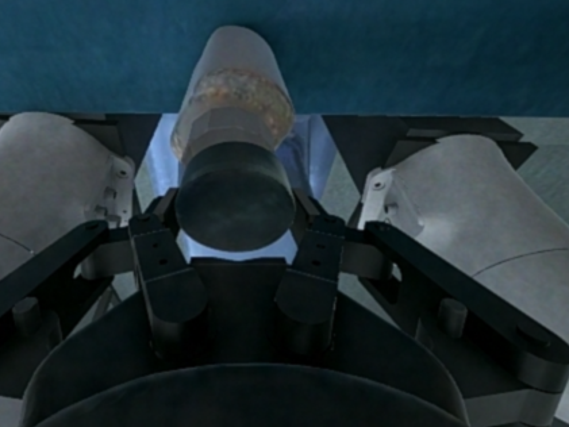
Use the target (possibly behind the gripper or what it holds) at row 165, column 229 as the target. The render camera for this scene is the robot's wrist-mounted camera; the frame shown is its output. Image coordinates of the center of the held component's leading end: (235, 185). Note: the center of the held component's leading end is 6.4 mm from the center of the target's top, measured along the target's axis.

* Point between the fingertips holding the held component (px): (234, 204)
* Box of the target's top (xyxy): [182, 125, 275, 197]
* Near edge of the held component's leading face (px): (236, 140)
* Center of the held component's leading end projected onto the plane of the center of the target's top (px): (235, 178)

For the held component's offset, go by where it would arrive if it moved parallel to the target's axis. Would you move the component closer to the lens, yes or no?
Yes

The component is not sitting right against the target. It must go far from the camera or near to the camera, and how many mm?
Near to the camera, by 10.0 mm.

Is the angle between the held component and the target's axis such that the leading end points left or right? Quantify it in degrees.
0 degrees

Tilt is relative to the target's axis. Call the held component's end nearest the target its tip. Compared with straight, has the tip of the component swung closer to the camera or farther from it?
farther

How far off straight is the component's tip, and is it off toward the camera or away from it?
4°, away from the camera

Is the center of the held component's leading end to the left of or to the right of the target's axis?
Right

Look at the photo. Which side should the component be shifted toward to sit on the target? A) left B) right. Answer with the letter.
A
